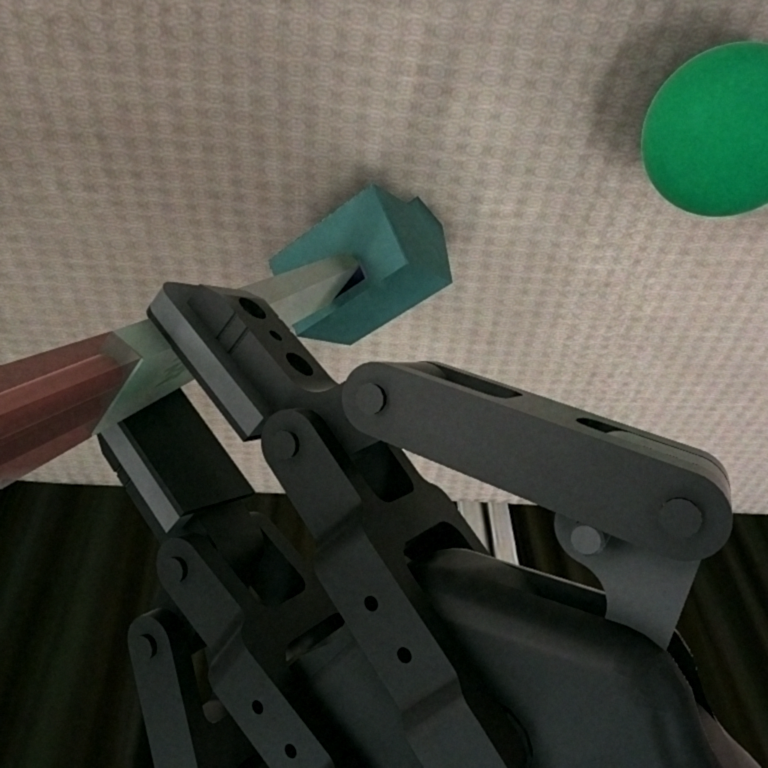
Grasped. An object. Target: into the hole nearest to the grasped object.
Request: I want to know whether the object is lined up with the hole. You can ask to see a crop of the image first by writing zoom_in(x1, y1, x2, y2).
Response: zoom_in(190, 140, 400, 350)
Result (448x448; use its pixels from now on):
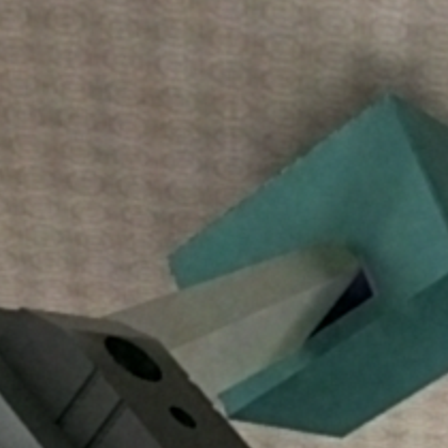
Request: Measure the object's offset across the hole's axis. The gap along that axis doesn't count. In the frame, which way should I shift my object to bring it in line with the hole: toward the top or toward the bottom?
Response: bottom
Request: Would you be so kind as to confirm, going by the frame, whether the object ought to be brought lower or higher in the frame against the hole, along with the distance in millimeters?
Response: Lower, 1.8 mm
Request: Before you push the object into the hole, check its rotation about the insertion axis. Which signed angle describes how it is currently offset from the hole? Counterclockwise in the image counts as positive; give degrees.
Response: +19°
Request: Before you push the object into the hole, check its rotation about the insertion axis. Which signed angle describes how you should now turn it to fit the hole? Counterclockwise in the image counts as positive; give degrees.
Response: -19°
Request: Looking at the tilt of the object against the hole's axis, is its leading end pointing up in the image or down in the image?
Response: Up
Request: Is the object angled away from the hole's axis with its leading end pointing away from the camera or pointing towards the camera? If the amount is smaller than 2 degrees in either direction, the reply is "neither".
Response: Away
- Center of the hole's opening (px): (322, 306)
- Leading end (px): (315, 294)
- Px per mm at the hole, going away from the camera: 4.2
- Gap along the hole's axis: 2.7 mm
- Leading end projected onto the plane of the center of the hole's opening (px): (323, 296)
